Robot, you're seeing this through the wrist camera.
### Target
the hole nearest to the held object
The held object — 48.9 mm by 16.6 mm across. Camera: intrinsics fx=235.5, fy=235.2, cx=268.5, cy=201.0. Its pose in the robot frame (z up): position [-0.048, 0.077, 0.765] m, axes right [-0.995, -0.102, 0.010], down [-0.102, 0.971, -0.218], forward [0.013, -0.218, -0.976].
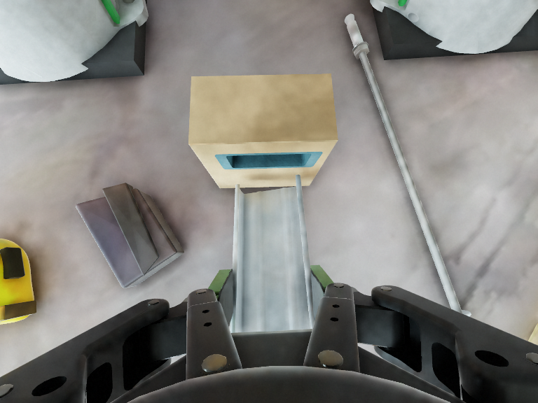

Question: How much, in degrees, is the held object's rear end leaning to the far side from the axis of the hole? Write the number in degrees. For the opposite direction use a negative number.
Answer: -14

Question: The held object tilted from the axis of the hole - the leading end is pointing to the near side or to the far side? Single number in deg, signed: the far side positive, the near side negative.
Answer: 14

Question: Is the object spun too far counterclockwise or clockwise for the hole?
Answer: Counterclockwise

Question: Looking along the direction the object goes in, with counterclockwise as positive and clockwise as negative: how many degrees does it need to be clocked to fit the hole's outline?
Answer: -14°

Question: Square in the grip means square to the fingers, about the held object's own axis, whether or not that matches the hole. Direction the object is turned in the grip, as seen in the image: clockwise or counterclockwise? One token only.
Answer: counterclockwise

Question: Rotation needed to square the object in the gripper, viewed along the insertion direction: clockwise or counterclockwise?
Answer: Clockwise

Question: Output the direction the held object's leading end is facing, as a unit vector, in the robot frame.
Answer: [0.13, -0.96, -0.25]

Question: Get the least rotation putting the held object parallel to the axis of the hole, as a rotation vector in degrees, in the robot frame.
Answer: [-14, -2, 0]

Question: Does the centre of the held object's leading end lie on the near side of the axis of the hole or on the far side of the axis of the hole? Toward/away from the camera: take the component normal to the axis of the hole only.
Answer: far side

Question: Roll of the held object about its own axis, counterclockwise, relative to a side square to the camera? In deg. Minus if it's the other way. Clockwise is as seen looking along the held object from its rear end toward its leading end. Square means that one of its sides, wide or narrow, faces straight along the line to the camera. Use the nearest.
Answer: 13
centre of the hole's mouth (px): [268, 161]
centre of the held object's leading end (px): [269, 185]
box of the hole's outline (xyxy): [225, 153, 311, 168]
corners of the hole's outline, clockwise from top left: [225, 155], [311, 153], [306, 166], [230, 168]
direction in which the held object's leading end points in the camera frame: [-0.03, -0.89, 0.45]
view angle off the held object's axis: 59°
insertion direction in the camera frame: [-0.03, -0.98, 0.22]
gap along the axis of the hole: 9.3 mm
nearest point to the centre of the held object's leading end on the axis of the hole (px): [269, 174]
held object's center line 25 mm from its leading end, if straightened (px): [270, 217]
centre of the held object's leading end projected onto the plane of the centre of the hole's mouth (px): [268, 173]
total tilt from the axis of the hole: 14°
